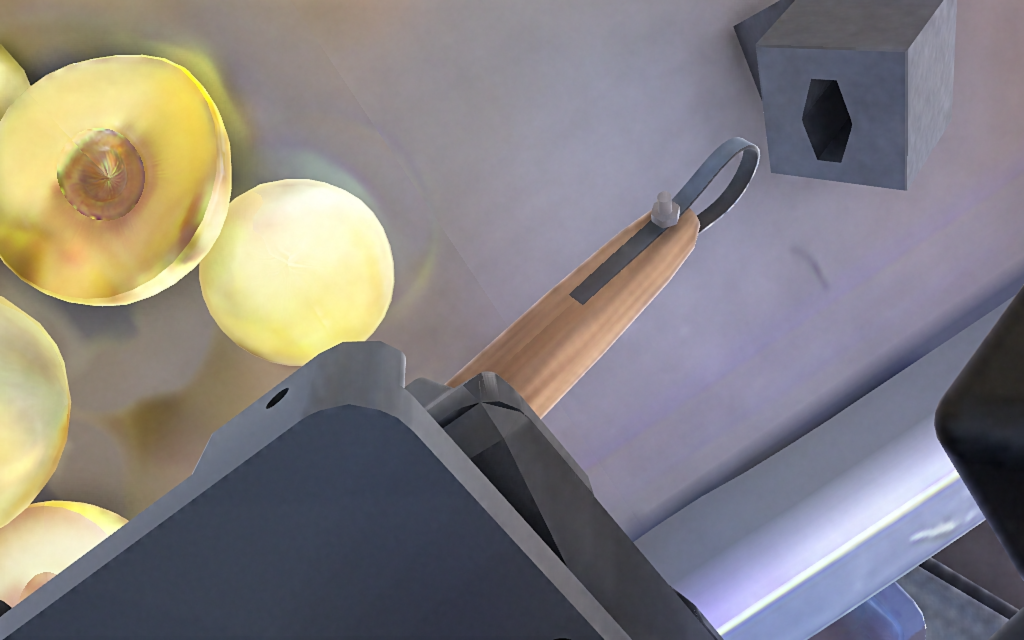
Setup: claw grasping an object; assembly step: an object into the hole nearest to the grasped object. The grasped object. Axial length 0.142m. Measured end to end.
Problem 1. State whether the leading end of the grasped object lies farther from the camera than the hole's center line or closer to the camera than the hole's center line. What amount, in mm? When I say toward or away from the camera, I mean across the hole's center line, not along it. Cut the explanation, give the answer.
Closer, 2.6 mm
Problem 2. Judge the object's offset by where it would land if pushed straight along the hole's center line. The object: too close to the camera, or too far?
Too close
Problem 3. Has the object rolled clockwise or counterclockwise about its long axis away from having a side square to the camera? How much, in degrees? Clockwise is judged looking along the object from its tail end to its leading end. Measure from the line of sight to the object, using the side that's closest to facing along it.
Counterclockwise, 27 degrees
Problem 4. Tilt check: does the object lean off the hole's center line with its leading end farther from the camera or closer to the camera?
Closer
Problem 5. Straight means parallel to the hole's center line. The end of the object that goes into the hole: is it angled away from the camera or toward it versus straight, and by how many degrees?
Toward the camera, 14°
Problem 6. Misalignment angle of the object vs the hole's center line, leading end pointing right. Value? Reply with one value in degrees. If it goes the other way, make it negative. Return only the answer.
7
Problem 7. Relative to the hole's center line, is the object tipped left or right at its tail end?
Left
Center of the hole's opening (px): (826,121)
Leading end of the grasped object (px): (753,151)
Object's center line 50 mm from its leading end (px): (605,293)
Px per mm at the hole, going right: 4.1
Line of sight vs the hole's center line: 39 degrees
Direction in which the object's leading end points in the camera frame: [0.71, -0.67, 0.23]
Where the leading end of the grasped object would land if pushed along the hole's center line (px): (800,92)
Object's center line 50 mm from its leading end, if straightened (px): (641,290)
